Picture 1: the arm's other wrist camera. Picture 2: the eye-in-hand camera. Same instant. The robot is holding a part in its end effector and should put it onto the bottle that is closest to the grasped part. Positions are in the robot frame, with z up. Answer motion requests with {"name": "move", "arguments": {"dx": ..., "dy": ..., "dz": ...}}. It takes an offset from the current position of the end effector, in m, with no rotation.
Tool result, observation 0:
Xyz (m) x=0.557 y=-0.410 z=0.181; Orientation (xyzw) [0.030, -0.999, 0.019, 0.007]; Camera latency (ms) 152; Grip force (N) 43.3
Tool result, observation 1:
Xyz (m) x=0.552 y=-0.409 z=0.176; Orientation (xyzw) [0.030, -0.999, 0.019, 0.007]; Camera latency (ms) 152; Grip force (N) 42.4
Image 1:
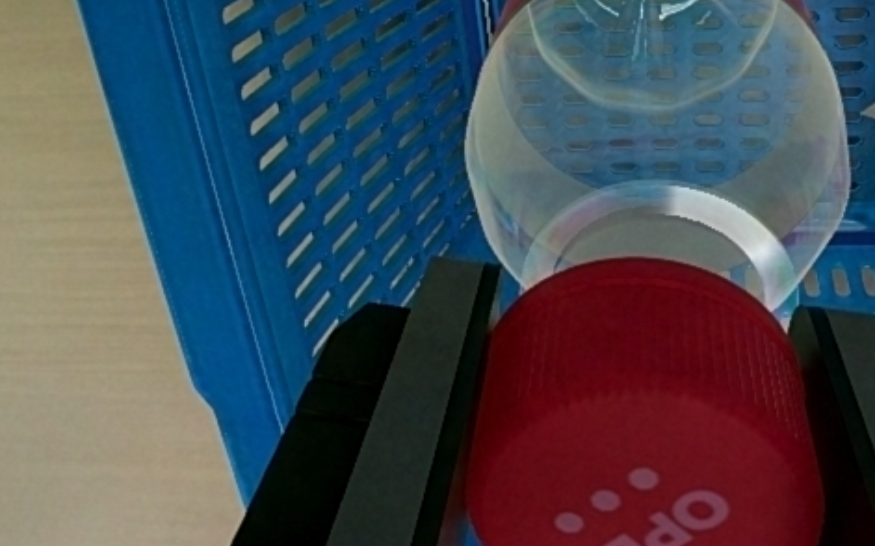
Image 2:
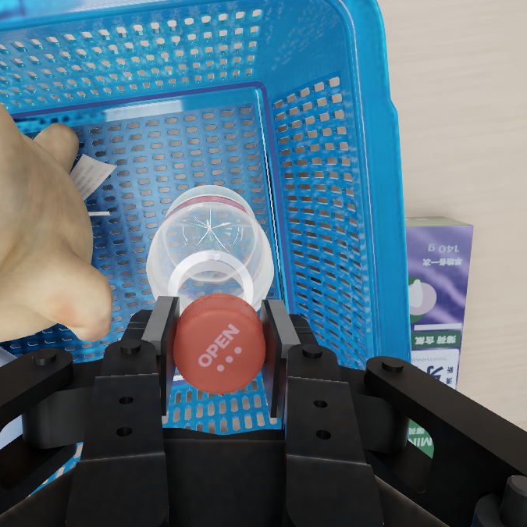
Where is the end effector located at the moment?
x=0.552 y=-0.409 z=0.176
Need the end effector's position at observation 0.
x=0.557 y=-0.410 z=0.181
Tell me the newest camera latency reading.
152 ms
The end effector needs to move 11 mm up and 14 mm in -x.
{"name": "move", "arguments": {"dx": -0.014, "dy": 0.000, "dz": 0.011}}
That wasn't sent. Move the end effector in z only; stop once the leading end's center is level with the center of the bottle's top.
{"name": "move", "arguments": {"dx": 0.000, "dy": 0.000, "dz": -0.022}}
